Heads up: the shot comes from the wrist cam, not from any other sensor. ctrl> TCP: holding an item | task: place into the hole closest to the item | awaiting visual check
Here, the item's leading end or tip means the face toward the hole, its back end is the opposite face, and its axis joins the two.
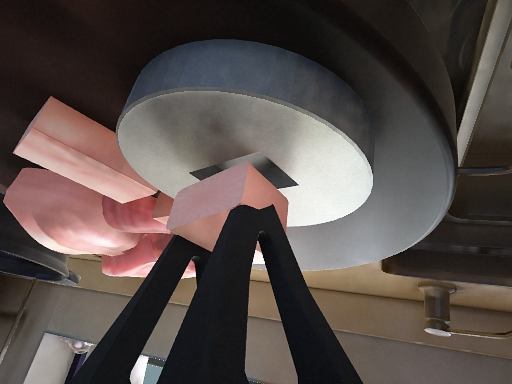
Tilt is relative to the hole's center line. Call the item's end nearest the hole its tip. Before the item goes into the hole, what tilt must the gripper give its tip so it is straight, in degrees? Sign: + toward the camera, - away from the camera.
+10°

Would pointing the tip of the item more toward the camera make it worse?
No

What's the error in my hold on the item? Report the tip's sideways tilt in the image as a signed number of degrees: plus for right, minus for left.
-2°

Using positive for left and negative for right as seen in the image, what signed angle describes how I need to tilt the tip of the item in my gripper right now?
-2°

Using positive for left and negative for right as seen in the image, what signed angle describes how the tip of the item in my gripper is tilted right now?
2°

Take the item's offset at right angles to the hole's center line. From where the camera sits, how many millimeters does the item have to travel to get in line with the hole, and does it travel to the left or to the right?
2.7 mm, to the right

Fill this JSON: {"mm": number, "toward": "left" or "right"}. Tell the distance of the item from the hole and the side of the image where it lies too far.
{"mm": 2.7, "toward": "left"}

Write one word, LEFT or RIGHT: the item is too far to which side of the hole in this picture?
LEFT

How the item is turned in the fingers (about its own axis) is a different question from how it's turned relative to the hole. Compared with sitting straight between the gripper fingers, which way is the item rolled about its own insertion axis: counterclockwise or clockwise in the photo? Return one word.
clockwise

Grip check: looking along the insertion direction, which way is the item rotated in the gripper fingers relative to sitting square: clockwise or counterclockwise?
Clockwise
